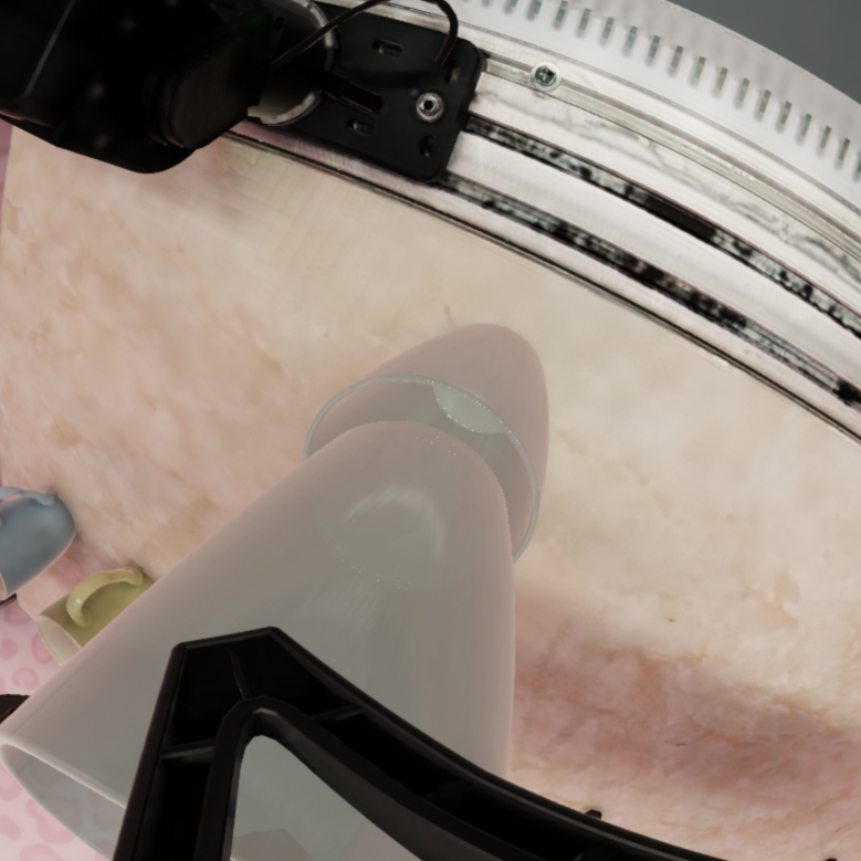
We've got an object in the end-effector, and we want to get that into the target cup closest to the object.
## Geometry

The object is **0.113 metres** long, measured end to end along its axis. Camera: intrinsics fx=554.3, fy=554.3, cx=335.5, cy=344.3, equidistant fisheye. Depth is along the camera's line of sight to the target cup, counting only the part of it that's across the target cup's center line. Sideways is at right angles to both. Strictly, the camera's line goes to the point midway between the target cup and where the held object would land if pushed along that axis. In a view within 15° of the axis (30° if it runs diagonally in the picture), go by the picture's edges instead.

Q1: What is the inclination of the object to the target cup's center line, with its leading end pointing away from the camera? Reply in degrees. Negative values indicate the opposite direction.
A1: 0

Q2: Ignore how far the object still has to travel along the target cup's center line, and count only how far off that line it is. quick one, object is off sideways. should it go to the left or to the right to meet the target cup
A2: to the left

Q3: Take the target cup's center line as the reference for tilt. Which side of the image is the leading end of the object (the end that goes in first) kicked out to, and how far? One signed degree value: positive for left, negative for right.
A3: 6°

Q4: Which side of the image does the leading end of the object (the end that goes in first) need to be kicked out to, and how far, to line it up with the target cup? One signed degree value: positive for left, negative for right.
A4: -6°

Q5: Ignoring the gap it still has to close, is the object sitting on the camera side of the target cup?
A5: Yes

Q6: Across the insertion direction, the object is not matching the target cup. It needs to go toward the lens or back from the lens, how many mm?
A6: Back from the lens, 6.9 mm.

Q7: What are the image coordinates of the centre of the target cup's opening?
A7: (412, 495)

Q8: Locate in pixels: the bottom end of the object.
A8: (405, 509)

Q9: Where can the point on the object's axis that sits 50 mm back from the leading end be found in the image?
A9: (345, 637)

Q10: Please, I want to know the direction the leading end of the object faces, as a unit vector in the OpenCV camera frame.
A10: [0.35, -0.32, 0.88]

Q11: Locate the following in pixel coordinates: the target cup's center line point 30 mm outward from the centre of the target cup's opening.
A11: (374, 548)

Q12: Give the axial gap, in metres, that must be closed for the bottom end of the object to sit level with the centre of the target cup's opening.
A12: 0.0166 m

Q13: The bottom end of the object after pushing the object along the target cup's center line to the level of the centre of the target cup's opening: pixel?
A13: (424, 481)

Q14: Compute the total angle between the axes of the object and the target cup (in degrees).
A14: 6 deg
